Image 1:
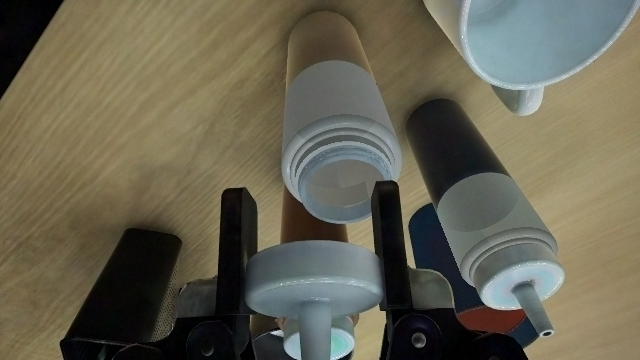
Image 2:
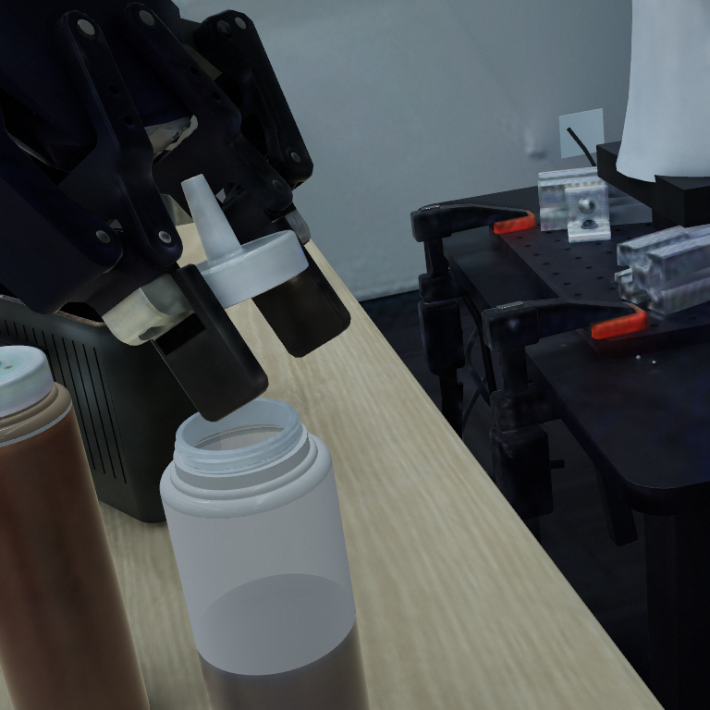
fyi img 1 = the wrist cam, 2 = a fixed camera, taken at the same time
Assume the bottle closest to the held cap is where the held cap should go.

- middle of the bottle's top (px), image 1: (345, 192)
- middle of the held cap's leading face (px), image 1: (313, 267)
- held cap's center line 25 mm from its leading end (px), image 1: (315, 358)
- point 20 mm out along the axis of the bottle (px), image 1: (351, 232)
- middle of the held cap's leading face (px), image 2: (241, 293)
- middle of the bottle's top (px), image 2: (236, 424)
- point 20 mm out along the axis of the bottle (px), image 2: (223, 357)
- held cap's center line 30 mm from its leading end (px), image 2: (197, 189)
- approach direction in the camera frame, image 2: [0.13, 0.92, 0.38]
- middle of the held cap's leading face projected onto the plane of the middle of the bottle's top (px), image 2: (261, 403)
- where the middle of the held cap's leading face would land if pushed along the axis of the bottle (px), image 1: (310, 194)

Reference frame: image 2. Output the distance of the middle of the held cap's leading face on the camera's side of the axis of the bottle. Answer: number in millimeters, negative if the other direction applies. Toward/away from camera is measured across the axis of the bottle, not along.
-10

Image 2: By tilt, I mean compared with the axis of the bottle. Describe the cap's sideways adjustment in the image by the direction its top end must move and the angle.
Right, 13°

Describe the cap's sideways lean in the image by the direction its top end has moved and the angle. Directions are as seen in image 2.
Left, 13°

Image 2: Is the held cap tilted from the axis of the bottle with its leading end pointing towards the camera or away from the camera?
towards

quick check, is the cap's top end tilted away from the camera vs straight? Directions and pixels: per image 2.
yes
